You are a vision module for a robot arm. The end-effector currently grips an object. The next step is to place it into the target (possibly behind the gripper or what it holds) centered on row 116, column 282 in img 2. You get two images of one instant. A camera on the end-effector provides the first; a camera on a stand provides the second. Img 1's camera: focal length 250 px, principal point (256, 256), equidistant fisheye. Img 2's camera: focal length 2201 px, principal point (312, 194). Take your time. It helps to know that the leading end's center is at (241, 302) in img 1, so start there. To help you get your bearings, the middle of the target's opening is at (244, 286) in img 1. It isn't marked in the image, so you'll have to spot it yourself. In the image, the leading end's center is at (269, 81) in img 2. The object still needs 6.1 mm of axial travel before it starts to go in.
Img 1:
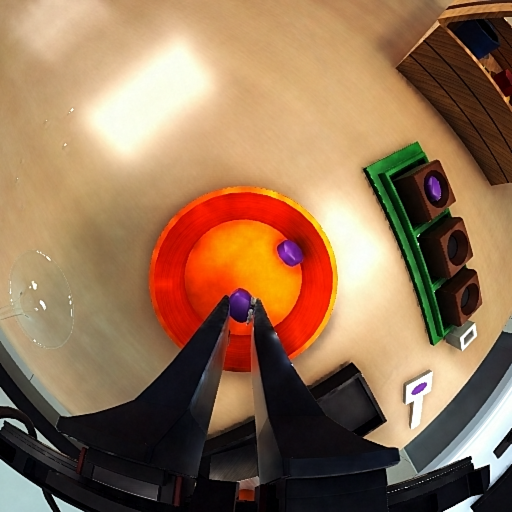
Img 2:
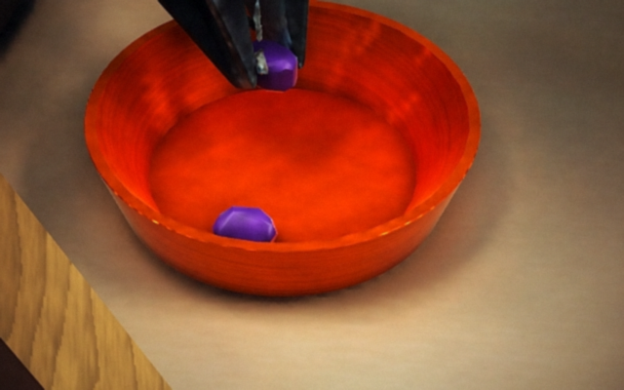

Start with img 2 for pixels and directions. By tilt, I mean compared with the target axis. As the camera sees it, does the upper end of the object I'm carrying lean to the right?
Yes

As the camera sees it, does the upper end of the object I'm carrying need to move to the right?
No

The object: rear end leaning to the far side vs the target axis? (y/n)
yes

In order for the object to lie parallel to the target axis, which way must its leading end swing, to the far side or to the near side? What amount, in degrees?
4° to the far side

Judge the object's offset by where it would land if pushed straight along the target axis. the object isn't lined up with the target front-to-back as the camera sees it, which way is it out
back, away from the camera

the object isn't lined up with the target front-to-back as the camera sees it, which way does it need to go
forward, toward the camera
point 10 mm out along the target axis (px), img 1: (244, 290)
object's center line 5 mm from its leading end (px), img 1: (240, 305)
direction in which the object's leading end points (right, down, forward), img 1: [0.01, -0.11, 0.99]
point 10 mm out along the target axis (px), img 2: (282, 83)
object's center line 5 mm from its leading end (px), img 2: (269, 64)
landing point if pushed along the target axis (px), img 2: (269, 101)
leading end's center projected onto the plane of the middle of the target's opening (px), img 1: (241, 299)
